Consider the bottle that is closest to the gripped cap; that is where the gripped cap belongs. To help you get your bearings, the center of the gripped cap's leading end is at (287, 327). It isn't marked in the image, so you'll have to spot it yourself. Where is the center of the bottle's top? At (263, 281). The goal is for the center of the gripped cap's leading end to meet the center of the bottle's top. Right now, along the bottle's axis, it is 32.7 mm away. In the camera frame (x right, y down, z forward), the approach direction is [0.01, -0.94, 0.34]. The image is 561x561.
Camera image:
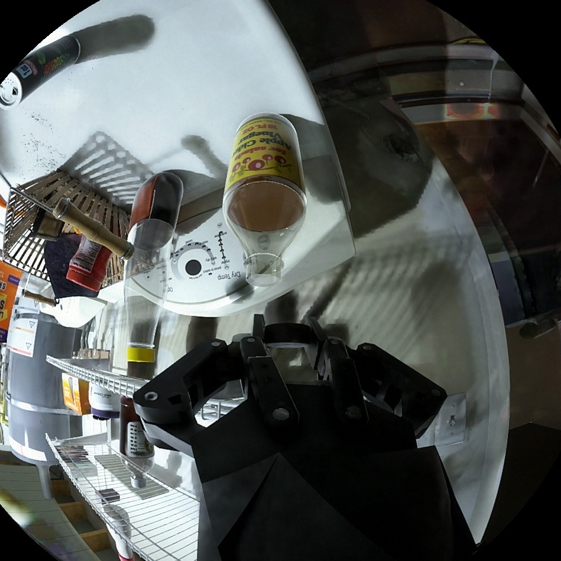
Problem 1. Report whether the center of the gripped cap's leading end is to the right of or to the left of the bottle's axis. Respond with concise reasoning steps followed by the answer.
Leading end at (287, 327), bottle at (263, 281)
Gap along the axis ≈ 32.7 mm
Pushed straight on, it lands at (286, 281)
Its miss has a component of 23.4 px to the right
Scale that way ≈ 1.44 px/mm
Offset = 23.4 / 1.44 = 16.2 mm
Final answer: right
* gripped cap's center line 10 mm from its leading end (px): (287, 342)
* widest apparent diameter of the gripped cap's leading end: 46 px
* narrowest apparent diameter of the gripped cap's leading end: 9 px
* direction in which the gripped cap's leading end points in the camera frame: [0.04, -0.94, 0.34]
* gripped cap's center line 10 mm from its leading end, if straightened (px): (287, 342)
